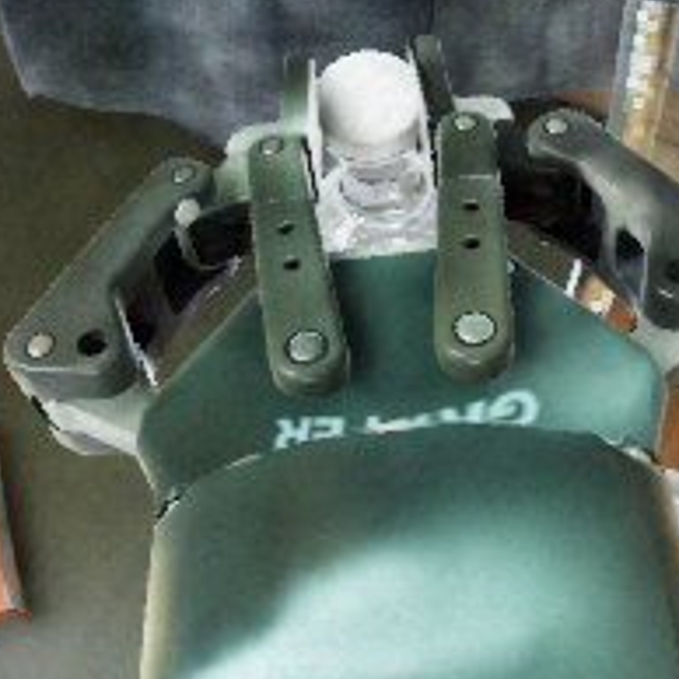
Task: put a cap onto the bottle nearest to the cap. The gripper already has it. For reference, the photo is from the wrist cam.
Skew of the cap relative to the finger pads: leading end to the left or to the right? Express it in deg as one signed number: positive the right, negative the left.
1
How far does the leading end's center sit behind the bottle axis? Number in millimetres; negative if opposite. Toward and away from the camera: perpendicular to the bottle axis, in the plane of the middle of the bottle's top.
0
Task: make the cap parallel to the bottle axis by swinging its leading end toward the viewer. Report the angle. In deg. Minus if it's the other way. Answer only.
15
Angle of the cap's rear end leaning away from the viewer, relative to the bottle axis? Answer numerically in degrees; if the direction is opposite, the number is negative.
-15
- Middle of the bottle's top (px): x=377, y=157
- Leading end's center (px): x=370, y=118
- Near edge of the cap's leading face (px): x=378, y=166
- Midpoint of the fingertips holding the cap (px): x=365, y=76
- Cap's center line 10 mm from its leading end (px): x=367, y=99
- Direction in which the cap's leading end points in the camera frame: [0.08, 0.44, 0.90]
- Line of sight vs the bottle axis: 40°
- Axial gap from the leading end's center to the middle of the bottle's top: 17 mm
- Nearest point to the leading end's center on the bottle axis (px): x=371, y=117
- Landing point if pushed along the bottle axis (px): x=377, y=158
